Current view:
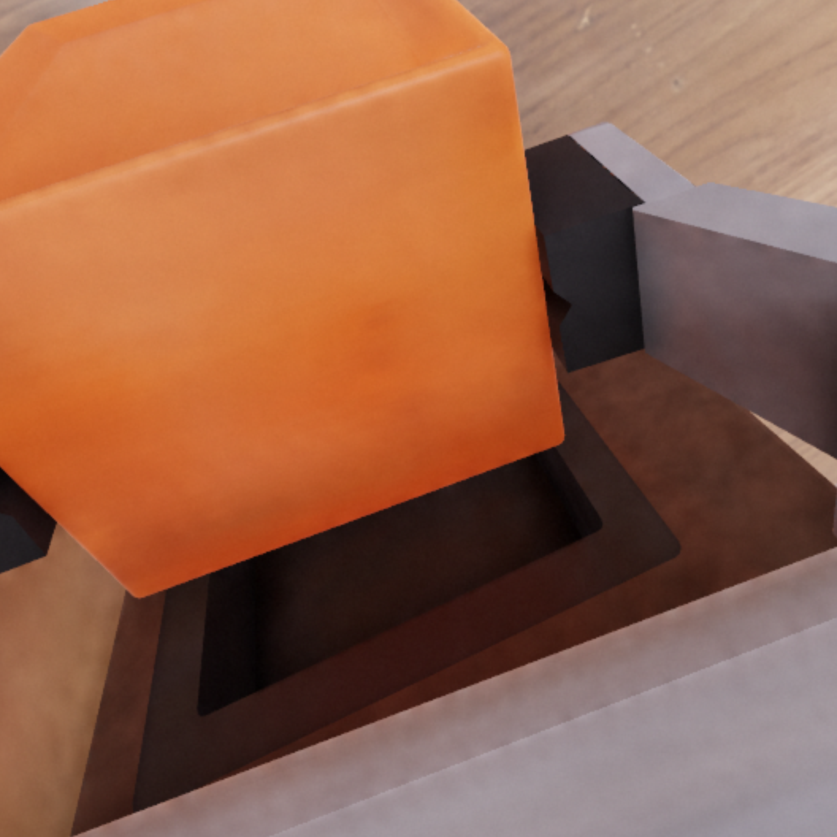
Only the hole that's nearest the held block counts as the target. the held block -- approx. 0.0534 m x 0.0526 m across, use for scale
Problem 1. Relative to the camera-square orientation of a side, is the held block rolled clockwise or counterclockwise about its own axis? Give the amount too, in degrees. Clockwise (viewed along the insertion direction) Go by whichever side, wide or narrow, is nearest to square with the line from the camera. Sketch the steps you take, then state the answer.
Across its leading end, its midline runs from (160, 402) to (488, 288)
Square to the camera, that would run from (159, 432) to (474, 267)
So it's rolled about 11° clockwise
Answer: Clockwise, 11°
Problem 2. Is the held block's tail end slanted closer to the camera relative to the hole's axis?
Yes
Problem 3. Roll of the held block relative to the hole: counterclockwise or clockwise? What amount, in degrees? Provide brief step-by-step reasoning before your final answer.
Across its leading end, its midline runs from (160, 402) to (488, 288)
Matched to the hole, that would run from (159, 411) to (484, 281)
So it's rolled about 3° clockwise
Answer: Clockwise, 3°
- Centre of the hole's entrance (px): (371, 454)
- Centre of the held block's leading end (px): (327, 344)
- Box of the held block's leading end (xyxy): [134, 192, 569, 605]
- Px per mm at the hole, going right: 6.2
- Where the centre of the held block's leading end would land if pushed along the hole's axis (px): (373, 458)
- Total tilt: 15°
